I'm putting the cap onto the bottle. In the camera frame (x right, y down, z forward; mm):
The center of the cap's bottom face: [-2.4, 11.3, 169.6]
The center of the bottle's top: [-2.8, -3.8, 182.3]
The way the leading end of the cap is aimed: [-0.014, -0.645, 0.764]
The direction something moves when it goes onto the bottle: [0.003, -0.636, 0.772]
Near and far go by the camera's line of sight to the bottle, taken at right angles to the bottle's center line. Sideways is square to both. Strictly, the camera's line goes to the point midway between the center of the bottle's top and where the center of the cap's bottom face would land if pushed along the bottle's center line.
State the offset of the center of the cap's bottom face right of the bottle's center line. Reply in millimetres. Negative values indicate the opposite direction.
+0.5
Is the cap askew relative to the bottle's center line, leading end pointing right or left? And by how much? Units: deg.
1.0 degrees left
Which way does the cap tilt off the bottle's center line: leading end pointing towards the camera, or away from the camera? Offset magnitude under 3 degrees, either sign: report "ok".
ok
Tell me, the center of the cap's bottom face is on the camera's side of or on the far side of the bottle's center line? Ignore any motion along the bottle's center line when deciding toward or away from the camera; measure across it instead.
Far side
